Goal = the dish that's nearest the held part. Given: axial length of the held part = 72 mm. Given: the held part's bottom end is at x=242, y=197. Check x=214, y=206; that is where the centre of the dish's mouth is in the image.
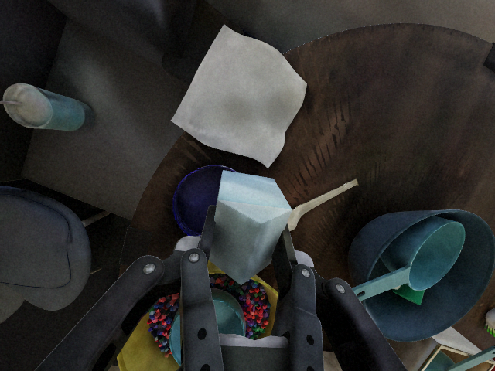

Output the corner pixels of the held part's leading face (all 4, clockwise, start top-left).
x=222, y=169, x=273, y=178, x=260, y=221, x=214, y=216
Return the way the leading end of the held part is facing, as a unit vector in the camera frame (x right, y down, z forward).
[-0.10, -0.43, 0.90]
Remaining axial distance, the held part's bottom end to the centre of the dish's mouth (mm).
Can't tell exactly from this far: probably 19 to 39 mm. A closer look would settle it.
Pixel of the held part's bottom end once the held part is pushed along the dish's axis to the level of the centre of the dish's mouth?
x=240, y=190
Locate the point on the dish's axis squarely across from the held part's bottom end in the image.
x=212, y=216
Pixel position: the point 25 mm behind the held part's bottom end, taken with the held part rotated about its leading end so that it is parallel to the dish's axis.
x=246, y=206
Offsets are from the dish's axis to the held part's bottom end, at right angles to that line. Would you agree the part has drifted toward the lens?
Yes
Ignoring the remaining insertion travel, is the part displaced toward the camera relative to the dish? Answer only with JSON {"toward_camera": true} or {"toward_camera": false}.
{"toward_camera": true}
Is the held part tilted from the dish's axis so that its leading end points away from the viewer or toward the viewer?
toward
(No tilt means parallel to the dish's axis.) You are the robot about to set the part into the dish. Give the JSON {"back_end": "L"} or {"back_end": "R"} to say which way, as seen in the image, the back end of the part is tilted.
{"back_end": "L"}
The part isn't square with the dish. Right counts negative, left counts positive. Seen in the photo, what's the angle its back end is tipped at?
2°
